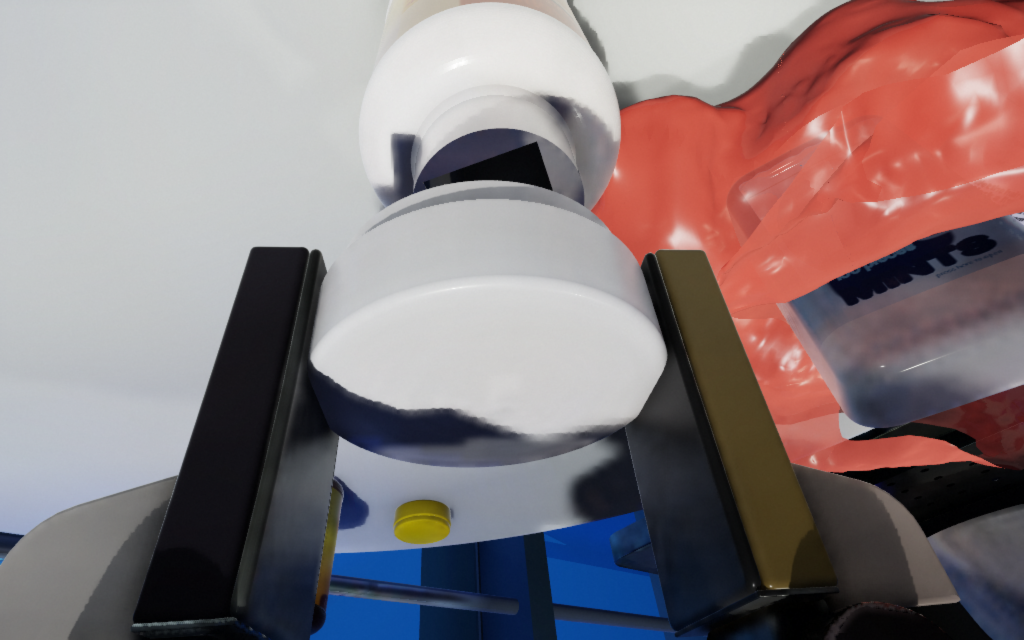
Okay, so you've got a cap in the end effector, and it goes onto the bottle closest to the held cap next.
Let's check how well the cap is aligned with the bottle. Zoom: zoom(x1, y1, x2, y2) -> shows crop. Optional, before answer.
zoom(180, 0, 800, 620)
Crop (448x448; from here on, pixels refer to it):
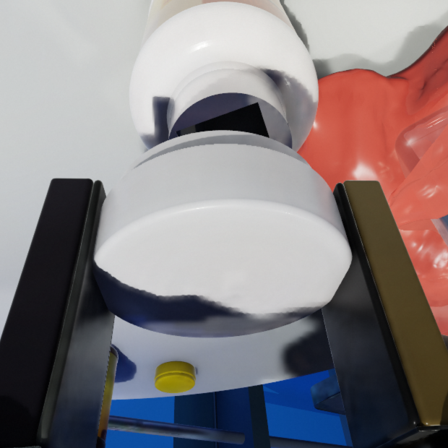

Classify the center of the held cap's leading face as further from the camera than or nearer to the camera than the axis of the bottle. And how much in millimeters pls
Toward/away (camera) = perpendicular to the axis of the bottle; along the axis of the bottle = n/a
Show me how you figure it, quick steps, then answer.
Leading end at (219, 212), bottle at (230, 152)
Gap along the axis ≈ 32.5 mm
Pushed straight on, it lands at (213, 120)
Its miss has a component of 32.9 px nearer to the camera
Scale that way ≈ 3.55 px/mm
Offset = 32.9 / 3.55 = 9.3 mm
=> 9.3 mm nearer

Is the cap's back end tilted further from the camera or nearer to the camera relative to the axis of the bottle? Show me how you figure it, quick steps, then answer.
If it were straight, the cap would be seen about 42° from end-on
It's seen about 50° from end-on
Its back end leans 50 - 42 = 8° further from the camera, so its leading end points nearer to the camera
=> Further

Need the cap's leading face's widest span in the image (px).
206

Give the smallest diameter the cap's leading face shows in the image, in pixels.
135

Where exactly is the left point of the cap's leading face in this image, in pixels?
(118, 221)

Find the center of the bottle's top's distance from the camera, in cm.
10.1 cm

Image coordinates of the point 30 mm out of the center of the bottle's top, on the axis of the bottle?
(240, 236)

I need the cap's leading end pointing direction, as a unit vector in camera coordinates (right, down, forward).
[-0.08, -0.79, 0.60]

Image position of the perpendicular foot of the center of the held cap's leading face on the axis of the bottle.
(241, 245)

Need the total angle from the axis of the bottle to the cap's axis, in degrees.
7
